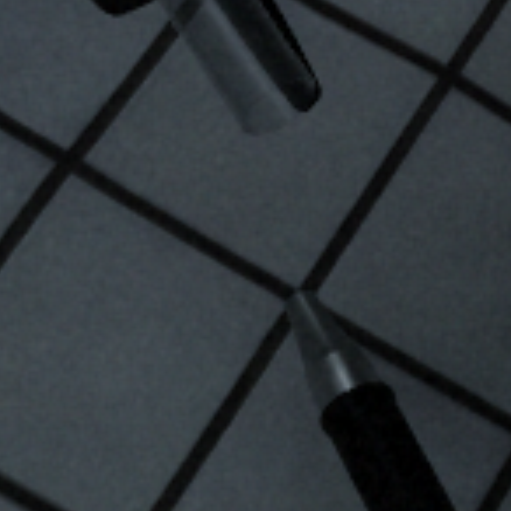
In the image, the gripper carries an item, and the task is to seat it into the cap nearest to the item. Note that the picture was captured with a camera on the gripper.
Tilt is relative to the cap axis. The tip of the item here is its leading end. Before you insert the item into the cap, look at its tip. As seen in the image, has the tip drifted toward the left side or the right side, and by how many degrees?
The right side, 4 degrees
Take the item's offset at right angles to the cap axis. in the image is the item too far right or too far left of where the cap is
too far left
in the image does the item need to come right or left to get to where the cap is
right
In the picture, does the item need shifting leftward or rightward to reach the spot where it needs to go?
It needs shifting rightward.
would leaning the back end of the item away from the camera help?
yes
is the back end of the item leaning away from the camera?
no
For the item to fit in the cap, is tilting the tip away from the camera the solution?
No
